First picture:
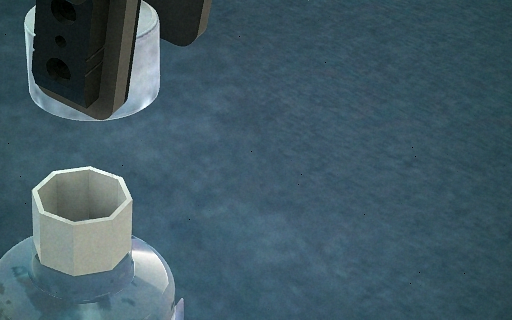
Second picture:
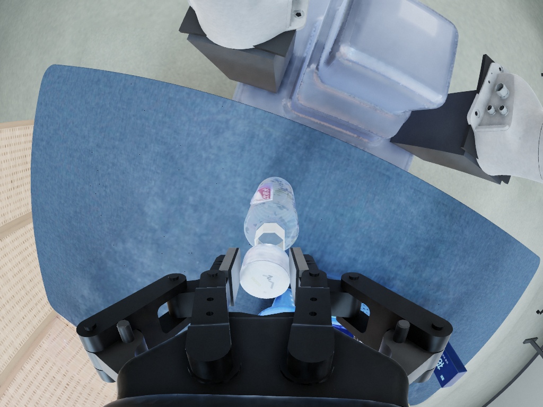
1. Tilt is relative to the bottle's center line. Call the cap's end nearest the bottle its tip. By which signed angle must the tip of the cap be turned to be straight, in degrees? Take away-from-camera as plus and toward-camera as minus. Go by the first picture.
+4°
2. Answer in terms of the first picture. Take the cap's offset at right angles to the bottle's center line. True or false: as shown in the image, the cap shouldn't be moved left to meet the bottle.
False
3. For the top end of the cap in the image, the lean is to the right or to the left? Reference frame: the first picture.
left
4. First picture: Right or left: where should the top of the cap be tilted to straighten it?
right
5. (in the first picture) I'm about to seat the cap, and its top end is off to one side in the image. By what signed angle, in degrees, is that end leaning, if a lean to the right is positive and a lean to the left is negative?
-3°
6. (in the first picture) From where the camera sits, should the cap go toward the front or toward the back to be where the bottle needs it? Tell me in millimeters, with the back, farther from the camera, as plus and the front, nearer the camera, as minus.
+1.6 mm
